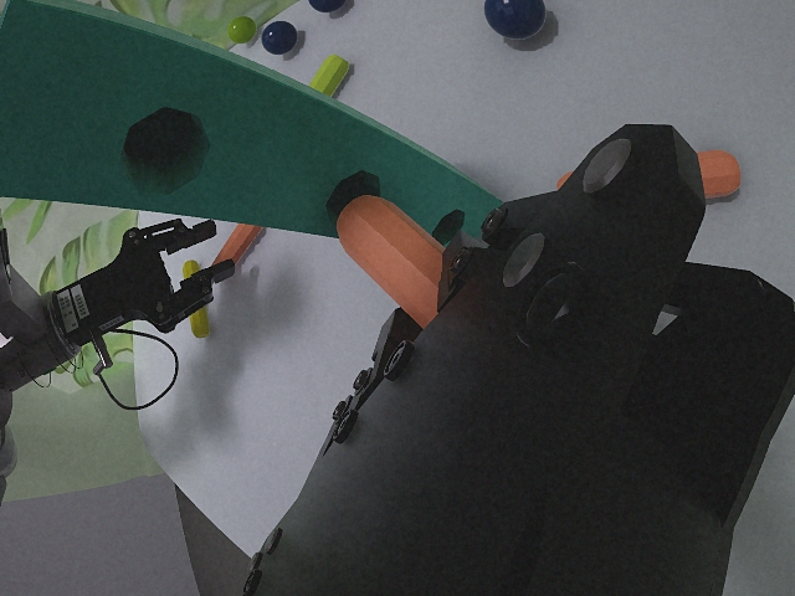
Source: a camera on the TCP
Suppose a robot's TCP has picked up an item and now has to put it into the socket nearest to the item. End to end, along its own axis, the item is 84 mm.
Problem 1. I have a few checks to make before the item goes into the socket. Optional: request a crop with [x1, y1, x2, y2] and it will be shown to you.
[240, 90, 470, 320]
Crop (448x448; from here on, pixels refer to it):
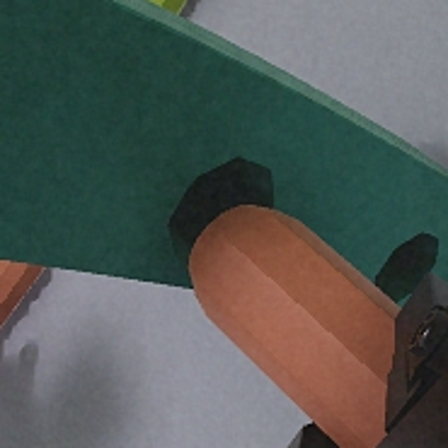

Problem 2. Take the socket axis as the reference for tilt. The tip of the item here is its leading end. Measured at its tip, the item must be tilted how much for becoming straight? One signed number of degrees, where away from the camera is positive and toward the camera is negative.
+11°

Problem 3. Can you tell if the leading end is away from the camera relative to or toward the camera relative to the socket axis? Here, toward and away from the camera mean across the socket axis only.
Toward

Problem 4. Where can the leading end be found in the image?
(222, 240)

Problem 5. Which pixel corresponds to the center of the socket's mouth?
(223, 214)

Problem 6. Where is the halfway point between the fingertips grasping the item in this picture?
(402, 393)

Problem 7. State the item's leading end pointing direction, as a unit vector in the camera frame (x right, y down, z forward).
[-0.69, -0.67, 0.26]

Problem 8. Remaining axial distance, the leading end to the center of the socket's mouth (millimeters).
6.9 mm

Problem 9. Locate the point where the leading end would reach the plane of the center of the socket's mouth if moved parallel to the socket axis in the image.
(198, 217)

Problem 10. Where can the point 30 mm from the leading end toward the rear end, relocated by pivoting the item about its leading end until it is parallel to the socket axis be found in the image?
(348, 362)
